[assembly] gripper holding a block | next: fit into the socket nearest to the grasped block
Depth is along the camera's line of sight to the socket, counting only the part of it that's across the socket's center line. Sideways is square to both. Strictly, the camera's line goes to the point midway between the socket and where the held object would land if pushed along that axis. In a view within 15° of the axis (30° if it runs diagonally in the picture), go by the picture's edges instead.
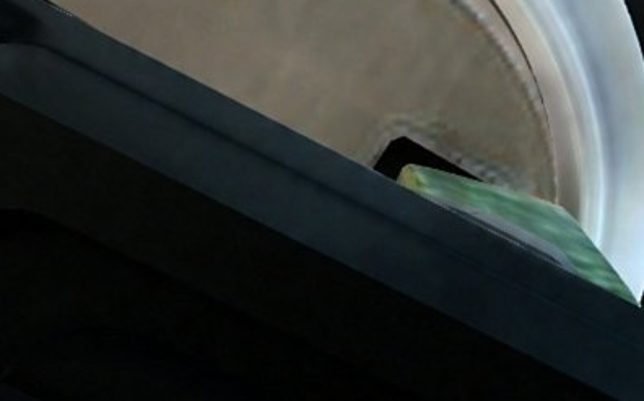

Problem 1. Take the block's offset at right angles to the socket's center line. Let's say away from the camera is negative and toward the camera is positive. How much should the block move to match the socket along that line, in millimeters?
-6.7 mm

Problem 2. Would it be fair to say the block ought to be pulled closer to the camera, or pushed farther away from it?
pushed

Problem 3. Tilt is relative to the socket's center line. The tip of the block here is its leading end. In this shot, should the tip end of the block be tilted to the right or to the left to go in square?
It should be tilted to the left.

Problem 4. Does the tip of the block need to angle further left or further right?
Further left

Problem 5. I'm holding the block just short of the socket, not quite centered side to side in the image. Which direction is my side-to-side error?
Rightward.

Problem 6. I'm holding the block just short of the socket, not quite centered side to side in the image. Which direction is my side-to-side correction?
Leftward.

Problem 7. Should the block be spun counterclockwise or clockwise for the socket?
Clockwise

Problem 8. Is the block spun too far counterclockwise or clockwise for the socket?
Counterclockwise
